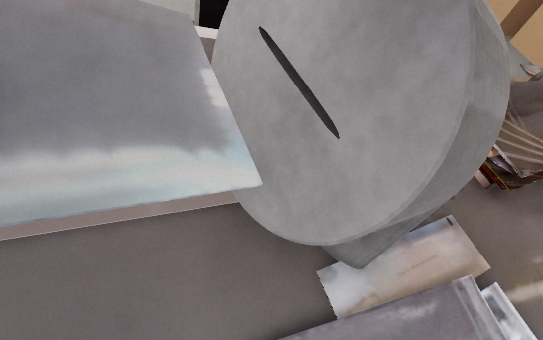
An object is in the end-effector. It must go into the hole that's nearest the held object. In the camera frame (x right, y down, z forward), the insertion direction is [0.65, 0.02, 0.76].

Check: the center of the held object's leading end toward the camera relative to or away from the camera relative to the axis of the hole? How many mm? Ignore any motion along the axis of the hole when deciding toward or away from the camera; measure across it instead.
Toward, 5.9 mm
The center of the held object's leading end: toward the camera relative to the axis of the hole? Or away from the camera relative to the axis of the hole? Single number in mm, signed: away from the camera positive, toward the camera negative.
-5.9
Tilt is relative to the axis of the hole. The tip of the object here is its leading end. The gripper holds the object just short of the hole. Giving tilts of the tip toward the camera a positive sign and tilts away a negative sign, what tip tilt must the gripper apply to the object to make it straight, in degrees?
-2°
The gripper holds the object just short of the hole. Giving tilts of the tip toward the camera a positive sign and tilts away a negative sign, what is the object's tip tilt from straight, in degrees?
+2°
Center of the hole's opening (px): (294, 75)
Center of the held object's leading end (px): (220, 88)
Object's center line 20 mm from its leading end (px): (110, 75)
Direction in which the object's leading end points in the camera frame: [0.69, -0.03, 0.72]
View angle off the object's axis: 61 degrees
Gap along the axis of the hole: 26.1 mm
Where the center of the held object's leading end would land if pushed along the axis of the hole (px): (303, 102)
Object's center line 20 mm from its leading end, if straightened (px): (111, 68)
